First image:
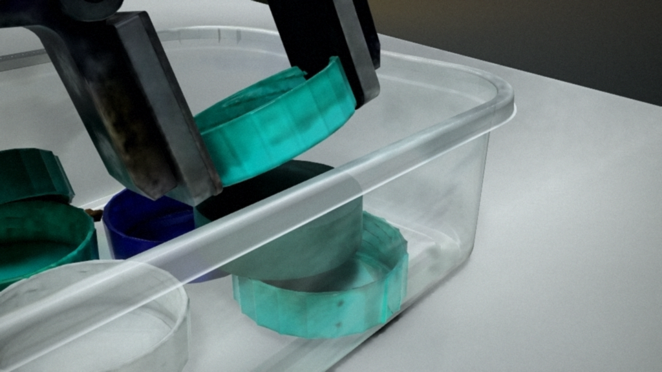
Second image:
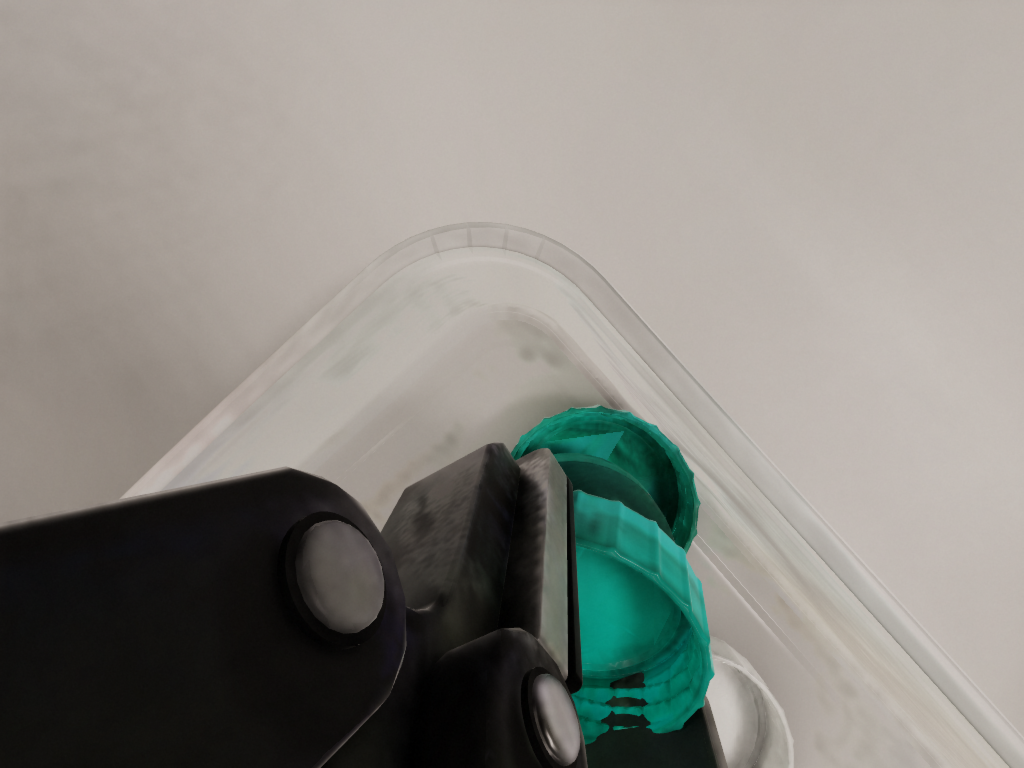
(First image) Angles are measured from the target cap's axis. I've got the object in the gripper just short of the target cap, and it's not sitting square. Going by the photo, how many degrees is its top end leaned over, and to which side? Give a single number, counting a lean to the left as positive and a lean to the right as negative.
24°

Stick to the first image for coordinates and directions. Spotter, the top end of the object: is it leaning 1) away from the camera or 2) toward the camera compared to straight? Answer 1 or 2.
1

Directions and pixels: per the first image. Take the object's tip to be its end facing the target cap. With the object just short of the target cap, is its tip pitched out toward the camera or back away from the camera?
Out toward the camera

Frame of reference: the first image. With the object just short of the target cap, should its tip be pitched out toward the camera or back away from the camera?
Back away from the camera
